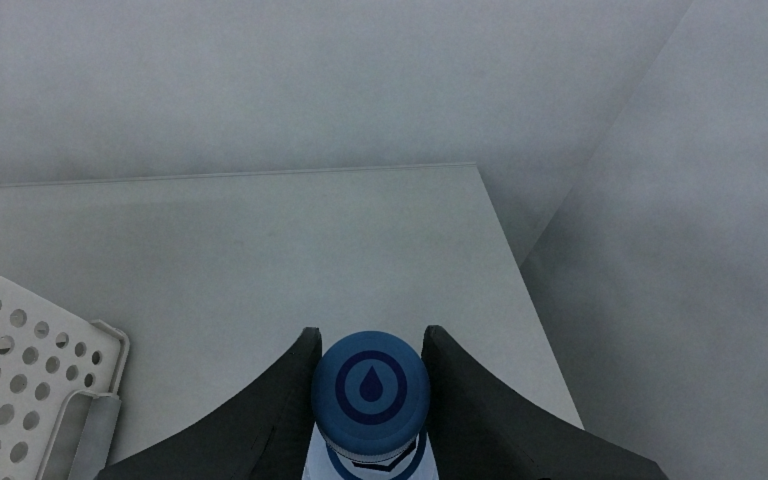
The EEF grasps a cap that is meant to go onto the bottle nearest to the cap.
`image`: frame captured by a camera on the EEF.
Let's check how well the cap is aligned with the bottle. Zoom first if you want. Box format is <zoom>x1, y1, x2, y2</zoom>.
<zoom>240, 270, 450, 480</zoom>
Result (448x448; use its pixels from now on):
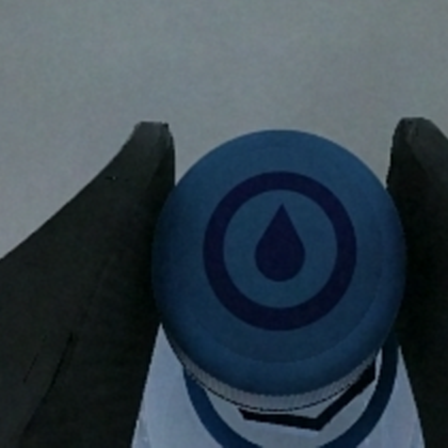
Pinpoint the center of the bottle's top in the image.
(293, 325)
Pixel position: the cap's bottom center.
(277, 275)
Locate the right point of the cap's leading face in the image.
(395, 277)
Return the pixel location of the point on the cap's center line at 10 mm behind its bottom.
(279, 254)
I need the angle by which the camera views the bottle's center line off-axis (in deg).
10
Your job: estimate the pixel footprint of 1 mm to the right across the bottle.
7.1
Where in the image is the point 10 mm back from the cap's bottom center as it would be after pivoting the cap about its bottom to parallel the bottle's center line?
(279, 255)
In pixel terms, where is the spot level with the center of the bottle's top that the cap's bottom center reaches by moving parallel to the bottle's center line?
(276, 294)
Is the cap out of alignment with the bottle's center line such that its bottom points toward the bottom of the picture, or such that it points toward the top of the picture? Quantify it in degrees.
1° down
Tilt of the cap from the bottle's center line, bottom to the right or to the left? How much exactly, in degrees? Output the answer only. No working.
0°
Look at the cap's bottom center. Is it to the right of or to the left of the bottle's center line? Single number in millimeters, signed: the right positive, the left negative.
-3
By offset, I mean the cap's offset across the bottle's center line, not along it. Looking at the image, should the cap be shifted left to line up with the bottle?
No
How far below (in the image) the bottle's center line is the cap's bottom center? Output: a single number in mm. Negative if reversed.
-4
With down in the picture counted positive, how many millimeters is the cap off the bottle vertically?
-4 mm
